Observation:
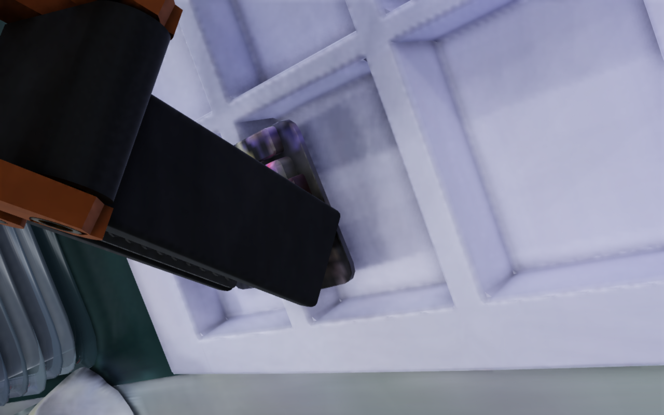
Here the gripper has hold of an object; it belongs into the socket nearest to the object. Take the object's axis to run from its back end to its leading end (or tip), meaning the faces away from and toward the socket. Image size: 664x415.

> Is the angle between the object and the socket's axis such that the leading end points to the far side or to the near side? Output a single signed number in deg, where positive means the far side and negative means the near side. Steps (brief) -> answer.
If it were straight, the object would be seen about 49° from end-on
It's seen about 49° from end-on
Its back end leans 49 - 49 = 0°
Final answer: 0
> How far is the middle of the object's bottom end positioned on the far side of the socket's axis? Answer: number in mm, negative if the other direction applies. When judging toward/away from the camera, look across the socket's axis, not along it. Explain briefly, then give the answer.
Leading end at (290,210), socket at (333,205)
Gap along the axis ≈ 4.0 mm
Pushed straight in, it lands at (302,205)
Its miss has a component of 28.5 px to the far side
Scale that way ≈ 2.89 px/mm
Offset = 28.5 / 2.89 = 9.9 mm
Final answer: +9.9
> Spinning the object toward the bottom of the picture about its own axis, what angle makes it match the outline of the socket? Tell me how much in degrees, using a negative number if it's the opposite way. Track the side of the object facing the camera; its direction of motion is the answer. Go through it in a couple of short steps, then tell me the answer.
Across its leading end, its midline runs from (259,132) to (322,288)
Matched to the socket, that would run from (260,131) to (320,288)
So it's rolled about 2° toward the top of the picture
Final answer: +2
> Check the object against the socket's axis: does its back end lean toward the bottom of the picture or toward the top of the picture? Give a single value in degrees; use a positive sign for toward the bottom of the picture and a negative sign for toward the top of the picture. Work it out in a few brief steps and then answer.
Leading end at (290,210)
10 mm back along its center line: (260,223)
If it were straight, that would be at (259,223)
The difference has a component of 0.7 px toward the bottom of the picture
At about 4.41 px/mm, that's 0.7 / 4.41 = 0.2 mm
Its back end leans asin(0.2 / 10) = 1° that way, so its leading end points toward the top of the picture
Final answer: +1
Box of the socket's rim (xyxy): [233, 54, 454, 325]
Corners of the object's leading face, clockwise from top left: (228,149), (293,114), (360,279), (288,296)
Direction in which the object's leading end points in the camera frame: [0.65, -0.29, 0.70]
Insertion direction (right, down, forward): [0.66, -0.28, 0.69]
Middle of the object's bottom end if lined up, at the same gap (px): (321,210)
